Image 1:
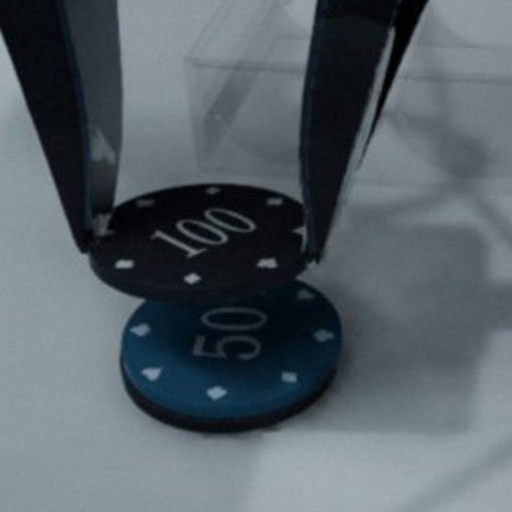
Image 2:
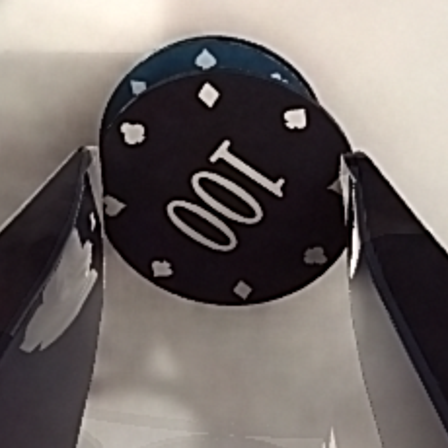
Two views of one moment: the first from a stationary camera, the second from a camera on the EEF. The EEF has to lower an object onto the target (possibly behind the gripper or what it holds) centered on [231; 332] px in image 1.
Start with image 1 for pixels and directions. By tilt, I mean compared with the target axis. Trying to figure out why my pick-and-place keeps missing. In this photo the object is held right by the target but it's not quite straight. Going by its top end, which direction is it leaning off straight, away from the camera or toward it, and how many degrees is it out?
Away from the camera, 6°
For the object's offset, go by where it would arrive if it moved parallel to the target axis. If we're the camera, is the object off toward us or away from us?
away from us
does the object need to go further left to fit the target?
no
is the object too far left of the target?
yes
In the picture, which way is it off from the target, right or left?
left
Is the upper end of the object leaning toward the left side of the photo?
No
